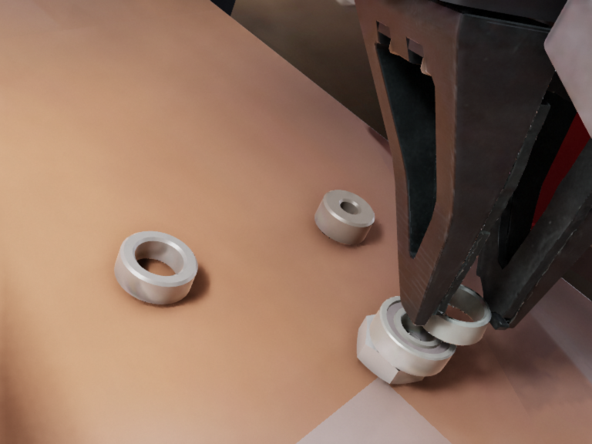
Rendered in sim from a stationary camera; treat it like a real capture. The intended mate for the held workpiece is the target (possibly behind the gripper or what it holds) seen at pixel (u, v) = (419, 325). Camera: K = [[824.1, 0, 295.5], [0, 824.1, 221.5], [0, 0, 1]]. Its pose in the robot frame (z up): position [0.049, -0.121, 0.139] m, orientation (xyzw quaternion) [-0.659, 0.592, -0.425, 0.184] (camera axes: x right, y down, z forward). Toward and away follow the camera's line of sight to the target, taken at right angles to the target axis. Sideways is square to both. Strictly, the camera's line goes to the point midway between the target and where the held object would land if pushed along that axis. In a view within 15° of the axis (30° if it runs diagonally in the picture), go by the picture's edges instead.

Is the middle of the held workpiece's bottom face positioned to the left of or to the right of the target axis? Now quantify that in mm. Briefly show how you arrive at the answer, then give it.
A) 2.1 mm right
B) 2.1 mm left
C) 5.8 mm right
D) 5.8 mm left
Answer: Leading end at (449, 323), target at (419, 325)
Gap along the axis ≈ 2.7 mm
Pushed straight on, it lands at (444, 330)
Its miss has a component of 23.4 px to the right
Scale that way ≈ 4.03 px/mm
Offset = 23.4 / 4.03 = 5.8 mm
Answer: C

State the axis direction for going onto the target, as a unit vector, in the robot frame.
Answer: [0.00, 0.00, -1.00]

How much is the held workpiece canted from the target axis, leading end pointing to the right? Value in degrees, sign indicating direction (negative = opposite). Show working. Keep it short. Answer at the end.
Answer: Leading end at (449, 323)
10 mm back along its center line: (462, 292)
If it were straight, that would be at (467, 295)
The difference has a component of 5.8 px to the left
At about 4.16 px/mm, that's 5.8 / 4.16 = 1.4 mm
Its tail end leans asin(1.4 / 10) = 8° that way, so its leading end points to the right
Answer: 8

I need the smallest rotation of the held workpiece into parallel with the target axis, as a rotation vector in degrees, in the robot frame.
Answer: [6, -5, 0]

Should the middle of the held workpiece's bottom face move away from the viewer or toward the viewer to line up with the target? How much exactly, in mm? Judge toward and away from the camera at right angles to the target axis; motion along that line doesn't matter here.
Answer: 4.0 mm toward

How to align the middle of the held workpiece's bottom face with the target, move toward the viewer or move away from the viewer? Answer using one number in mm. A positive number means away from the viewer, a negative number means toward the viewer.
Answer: -4.0

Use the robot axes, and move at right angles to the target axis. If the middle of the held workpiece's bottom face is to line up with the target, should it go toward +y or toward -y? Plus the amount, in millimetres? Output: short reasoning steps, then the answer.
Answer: Move to the right ≈ -5.8 mm, along [-0.54, -0.84, 0.00]
Move away from the viewer ≈ -4.0 mm, along [0.84, -0.54, 0.00]
y: -5.8 × -0.84 + -4.0 × -0.54 = 7.0 mm
Answer: 7.0 mm +y

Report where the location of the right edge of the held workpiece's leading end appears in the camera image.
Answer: (481, 339)

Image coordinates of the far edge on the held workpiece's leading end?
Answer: (459, 306)

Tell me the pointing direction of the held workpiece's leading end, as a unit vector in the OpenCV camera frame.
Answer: [-0.23, 0.82, 0.52]

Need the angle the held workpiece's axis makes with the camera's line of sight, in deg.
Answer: 55

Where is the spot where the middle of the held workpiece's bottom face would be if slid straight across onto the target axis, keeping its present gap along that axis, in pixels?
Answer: (424, 318)
